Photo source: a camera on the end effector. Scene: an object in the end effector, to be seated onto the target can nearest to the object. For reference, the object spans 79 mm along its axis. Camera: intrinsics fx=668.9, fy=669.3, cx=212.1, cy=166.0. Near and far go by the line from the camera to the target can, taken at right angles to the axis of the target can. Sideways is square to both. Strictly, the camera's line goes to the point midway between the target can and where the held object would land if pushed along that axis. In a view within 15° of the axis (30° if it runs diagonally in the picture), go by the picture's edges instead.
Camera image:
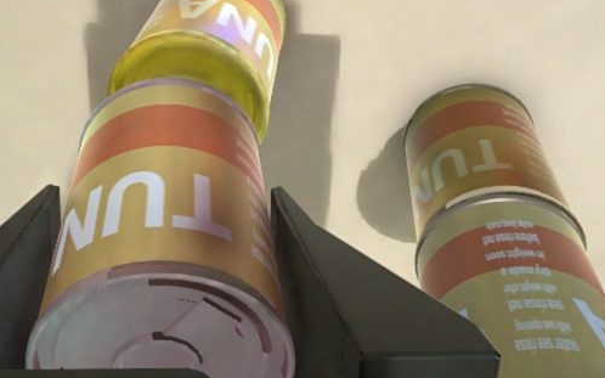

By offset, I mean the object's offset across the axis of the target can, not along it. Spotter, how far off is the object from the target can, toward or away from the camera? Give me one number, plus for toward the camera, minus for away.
-3.0 mm
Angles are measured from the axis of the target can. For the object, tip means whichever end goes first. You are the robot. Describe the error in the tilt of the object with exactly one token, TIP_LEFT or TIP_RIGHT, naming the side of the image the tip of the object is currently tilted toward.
TIP_LEFT
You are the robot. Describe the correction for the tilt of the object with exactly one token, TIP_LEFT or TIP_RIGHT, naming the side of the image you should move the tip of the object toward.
TIP_RIGHT
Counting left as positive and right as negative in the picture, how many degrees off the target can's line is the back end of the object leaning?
-11°
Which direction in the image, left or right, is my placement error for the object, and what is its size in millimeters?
Right, 1.2 mm
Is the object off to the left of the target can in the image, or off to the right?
It's off to the right.
